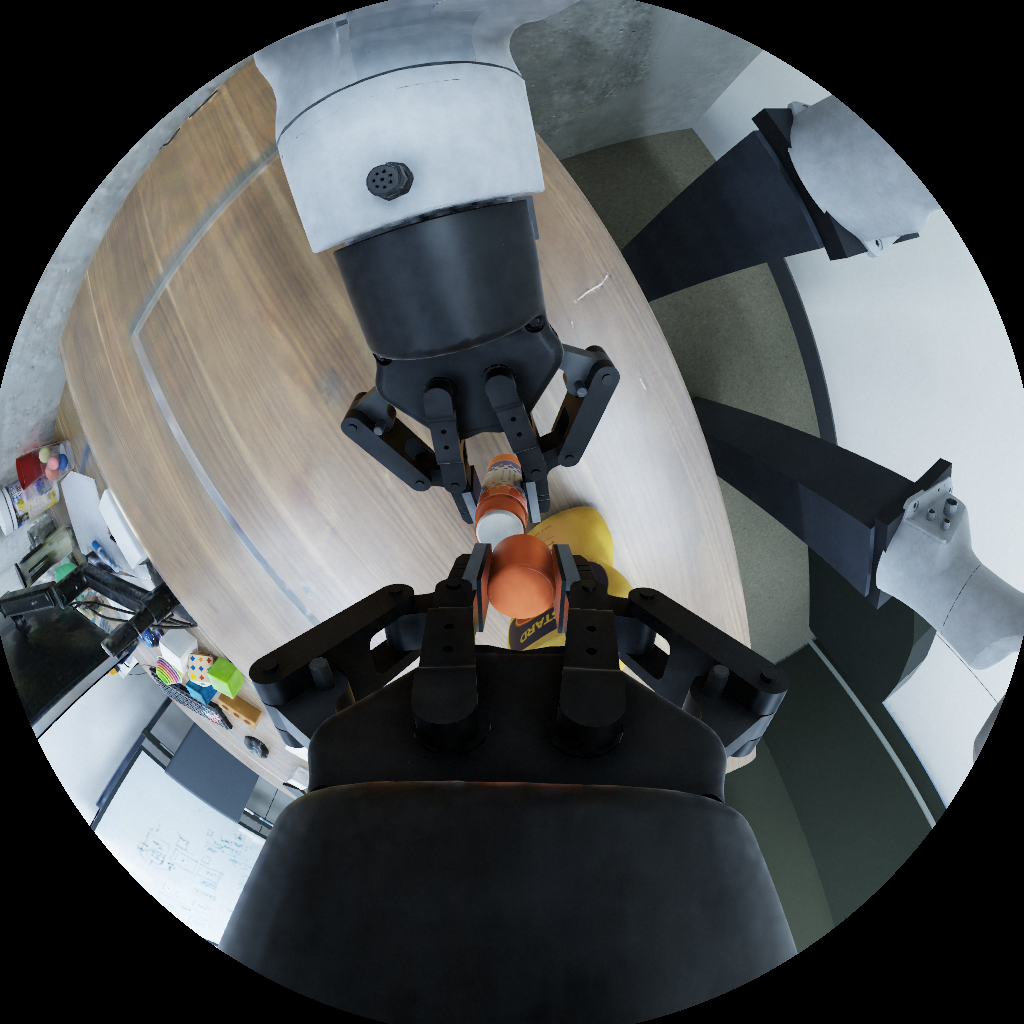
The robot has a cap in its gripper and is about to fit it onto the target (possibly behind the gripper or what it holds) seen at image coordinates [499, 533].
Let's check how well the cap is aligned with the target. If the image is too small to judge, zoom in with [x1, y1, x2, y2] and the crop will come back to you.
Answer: [430, 490, 590, 650]
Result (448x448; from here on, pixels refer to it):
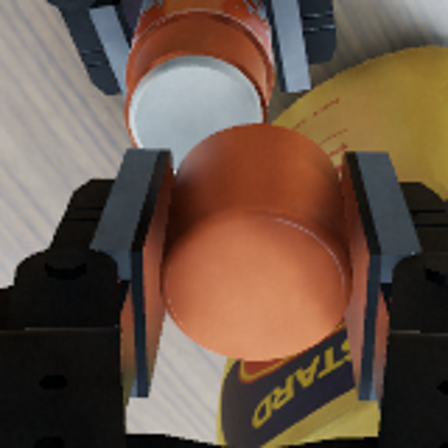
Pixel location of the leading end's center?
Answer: x=256, y=198
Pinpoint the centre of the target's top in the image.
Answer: x=194, y=122
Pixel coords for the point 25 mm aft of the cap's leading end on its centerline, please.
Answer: x=256, y=293
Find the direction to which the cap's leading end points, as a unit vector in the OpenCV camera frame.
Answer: [0.03, -0.41, 0.91]
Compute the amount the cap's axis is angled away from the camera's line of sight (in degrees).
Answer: 32°
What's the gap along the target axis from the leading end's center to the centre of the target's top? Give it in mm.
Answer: 16 mm
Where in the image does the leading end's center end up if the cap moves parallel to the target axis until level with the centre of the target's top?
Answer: x=256, y=151
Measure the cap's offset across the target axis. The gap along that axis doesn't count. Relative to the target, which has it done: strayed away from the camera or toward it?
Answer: away
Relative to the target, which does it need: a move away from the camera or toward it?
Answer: toward
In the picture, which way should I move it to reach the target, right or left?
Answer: left
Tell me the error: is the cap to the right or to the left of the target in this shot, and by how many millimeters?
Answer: To the right, 11 millimeters
